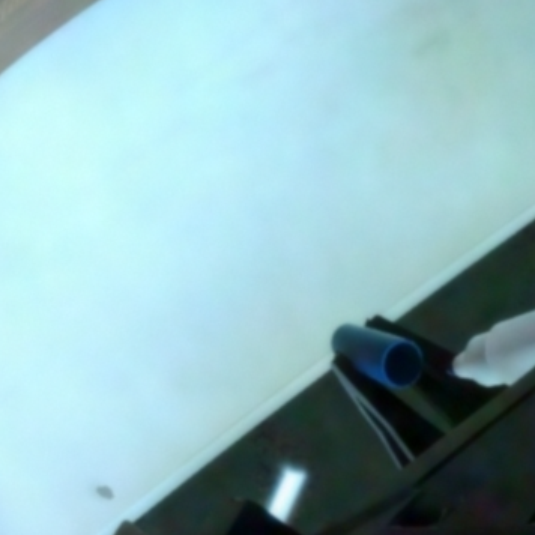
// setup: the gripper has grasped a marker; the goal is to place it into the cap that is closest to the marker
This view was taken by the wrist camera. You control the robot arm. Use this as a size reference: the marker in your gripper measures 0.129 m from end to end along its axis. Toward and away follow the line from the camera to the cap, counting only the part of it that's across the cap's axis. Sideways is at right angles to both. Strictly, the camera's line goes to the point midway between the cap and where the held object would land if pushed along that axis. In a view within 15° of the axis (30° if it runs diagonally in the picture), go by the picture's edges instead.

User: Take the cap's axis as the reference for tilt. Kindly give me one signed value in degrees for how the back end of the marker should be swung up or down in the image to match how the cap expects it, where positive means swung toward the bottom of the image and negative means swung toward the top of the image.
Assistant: +16.7°
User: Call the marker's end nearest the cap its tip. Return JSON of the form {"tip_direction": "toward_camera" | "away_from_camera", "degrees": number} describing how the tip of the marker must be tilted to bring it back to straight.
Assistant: {"tip_direction": "toward_camera", "degrees": 9.4}
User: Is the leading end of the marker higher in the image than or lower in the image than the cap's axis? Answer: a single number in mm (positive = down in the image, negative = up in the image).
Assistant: -3
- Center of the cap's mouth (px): (402, 364)
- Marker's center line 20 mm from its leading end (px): (492, 358)
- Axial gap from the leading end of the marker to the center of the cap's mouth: 24 mm
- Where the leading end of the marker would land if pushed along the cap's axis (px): (403, 354)
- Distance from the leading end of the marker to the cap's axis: 3 mm
